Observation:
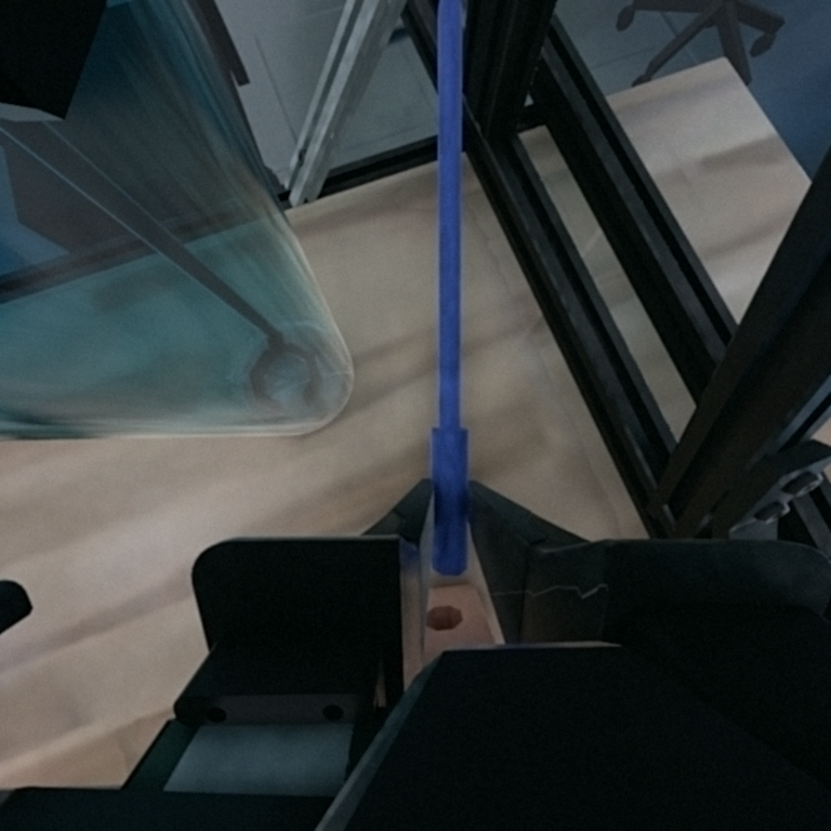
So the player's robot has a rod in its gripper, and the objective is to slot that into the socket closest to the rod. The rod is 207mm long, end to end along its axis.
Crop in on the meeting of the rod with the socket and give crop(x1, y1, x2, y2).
crop(330, 440, 570, 680)
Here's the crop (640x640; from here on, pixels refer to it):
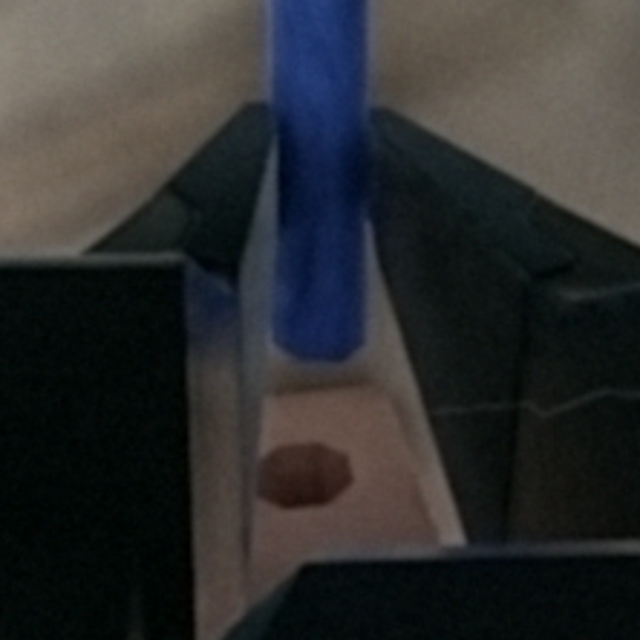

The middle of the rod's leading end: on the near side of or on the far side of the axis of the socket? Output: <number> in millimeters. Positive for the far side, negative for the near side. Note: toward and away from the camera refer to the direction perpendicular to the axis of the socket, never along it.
-4.0

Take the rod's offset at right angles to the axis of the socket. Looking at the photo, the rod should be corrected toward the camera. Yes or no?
No

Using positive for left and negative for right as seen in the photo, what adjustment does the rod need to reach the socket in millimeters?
+4.9 mm

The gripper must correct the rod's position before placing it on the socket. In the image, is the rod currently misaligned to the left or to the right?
To the right

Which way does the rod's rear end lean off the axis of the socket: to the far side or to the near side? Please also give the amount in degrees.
near side, 11.3°

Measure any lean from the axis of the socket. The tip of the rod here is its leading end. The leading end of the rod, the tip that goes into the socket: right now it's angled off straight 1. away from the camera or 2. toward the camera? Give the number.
1
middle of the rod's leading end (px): (317, 333)
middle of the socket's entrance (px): (301, 473)
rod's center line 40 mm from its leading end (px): (317, 70)
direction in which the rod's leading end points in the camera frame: [0.01, 1.00, 0.06]
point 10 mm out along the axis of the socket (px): (293, 402)
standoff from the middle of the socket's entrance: 21.2 mm
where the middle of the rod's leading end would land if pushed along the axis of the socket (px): (335, 487)
